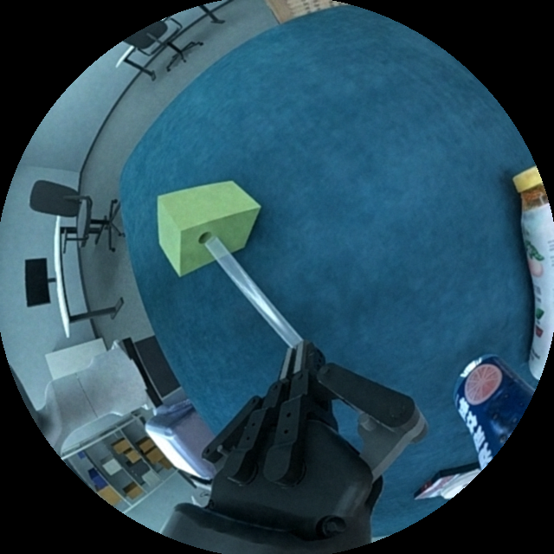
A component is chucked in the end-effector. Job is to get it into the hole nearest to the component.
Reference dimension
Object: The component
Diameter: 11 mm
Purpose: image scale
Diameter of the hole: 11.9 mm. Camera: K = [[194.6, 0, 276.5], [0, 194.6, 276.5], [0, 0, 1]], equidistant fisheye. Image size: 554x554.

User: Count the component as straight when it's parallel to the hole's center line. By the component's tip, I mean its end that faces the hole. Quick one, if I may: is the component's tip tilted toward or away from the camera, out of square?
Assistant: Toward

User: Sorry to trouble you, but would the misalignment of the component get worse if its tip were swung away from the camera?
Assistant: No

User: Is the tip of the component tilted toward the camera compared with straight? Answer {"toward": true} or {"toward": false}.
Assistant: {"toward": true}

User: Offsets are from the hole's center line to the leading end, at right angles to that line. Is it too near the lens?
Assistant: No

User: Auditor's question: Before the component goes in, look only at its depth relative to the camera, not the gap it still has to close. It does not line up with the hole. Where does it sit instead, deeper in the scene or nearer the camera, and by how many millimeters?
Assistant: Deeper in the scene, 3.3 mm

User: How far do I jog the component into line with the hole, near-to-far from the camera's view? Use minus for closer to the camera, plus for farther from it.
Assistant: -3.3 mm

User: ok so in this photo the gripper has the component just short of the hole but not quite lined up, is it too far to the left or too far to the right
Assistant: too far to the right

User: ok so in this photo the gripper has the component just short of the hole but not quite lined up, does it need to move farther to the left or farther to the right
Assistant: farther to the left
